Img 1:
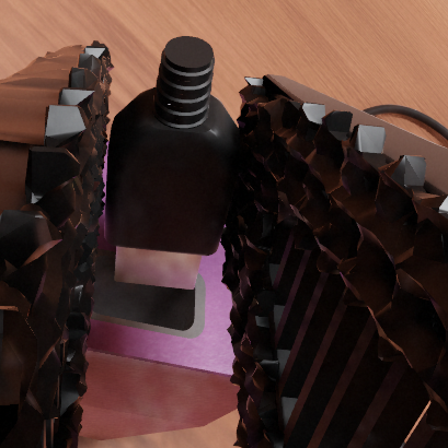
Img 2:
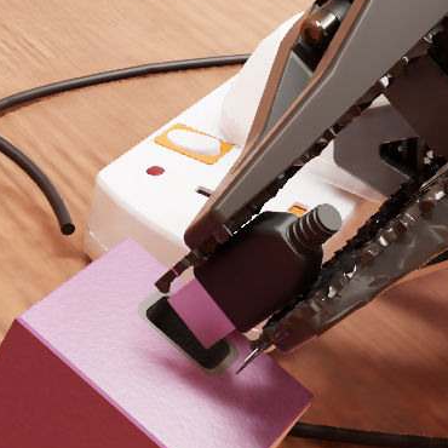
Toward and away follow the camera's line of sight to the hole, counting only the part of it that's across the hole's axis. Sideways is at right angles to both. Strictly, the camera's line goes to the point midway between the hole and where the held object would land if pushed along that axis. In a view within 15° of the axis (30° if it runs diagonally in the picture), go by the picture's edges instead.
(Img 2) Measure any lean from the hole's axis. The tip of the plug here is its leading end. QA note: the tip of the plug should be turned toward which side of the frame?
Right

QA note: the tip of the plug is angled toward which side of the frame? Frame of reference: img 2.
Left

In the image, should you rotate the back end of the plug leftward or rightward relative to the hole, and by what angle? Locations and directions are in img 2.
Leftward, 13°

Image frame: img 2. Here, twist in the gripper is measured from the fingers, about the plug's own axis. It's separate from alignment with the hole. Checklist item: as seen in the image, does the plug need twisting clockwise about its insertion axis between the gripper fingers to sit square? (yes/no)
No

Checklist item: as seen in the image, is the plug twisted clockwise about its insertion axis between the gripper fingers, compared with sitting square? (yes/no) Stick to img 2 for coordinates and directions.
Yes

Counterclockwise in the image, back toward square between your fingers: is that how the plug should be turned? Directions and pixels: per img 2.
Yes

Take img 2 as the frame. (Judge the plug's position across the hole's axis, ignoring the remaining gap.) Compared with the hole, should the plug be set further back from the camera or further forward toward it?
Further back

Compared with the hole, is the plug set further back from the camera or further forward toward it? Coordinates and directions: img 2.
Further forward

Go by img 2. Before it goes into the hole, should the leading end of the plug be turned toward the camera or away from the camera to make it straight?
toward

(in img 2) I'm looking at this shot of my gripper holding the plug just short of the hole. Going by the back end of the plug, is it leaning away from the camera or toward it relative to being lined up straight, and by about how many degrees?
Toward the camera, 9°

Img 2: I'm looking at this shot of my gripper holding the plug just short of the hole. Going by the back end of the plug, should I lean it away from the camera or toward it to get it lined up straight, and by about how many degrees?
Away from the camera, 9°
